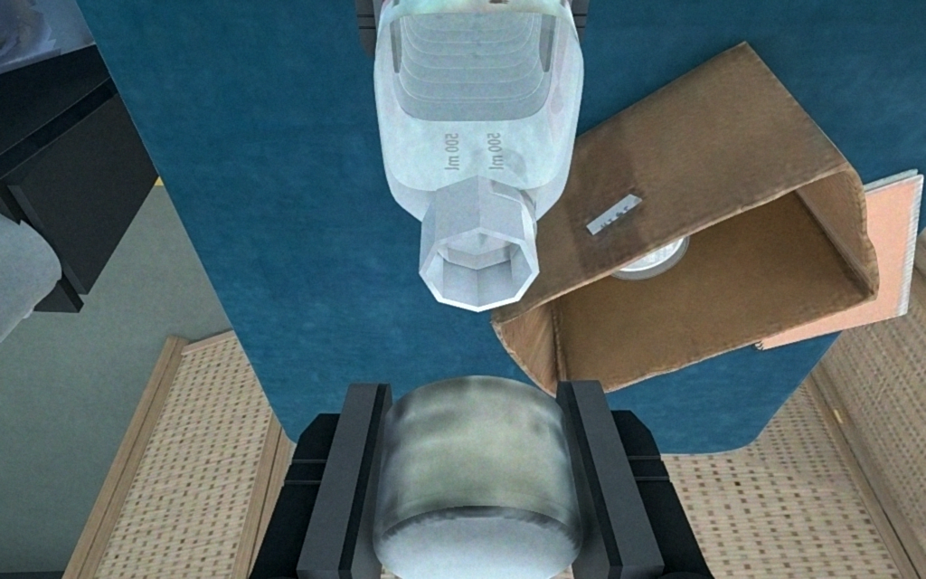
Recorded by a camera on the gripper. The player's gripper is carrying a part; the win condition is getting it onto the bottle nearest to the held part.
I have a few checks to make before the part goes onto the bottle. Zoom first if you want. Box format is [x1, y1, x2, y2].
[170, 119, 630, 579]
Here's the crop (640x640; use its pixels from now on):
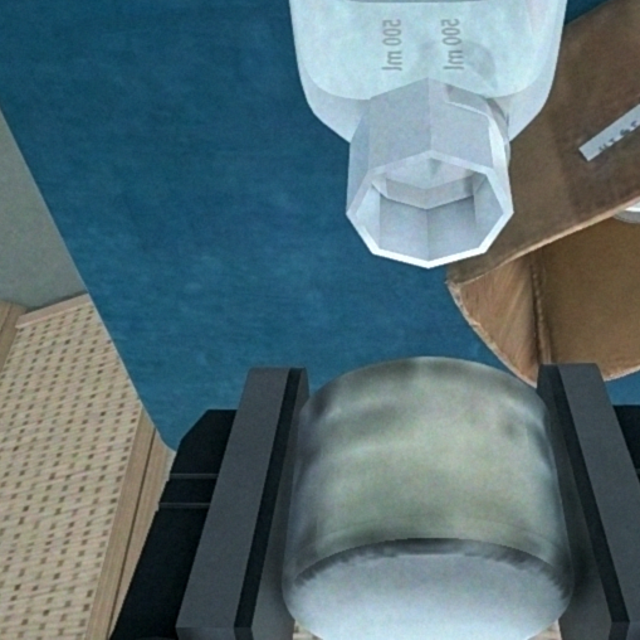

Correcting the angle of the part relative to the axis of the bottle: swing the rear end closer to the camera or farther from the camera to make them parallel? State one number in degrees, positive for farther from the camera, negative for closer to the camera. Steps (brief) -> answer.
If it were straight, the part would be seen about 62° from end-on
It's seen about 57° from end-on
Its rear end leans 62 - 57 = 5° closer to the camera, so its leading end points farther from the camera
Final answer: 5

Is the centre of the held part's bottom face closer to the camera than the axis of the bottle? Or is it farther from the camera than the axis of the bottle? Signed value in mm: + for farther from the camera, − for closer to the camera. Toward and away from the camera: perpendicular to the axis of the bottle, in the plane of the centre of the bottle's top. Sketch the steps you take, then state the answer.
Leading end at (423, 436), bottle at (429, 213)
Gap along the axis ≈ 37.8 mm
Pushed straight on, it lands at (416, 220)
Its miss has a component of 6.6 px farther from the camera
Scale that way ≈ 4.39 px/mm
Offset = 6.6 / 4.39 = 1.5 mm
Final answer: 1.5
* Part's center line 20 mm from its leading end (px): (427, 597)
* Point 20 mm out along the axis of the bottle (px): (434, 315)
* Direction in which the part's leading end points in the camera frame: [-0.01, -0.68, 0.74]
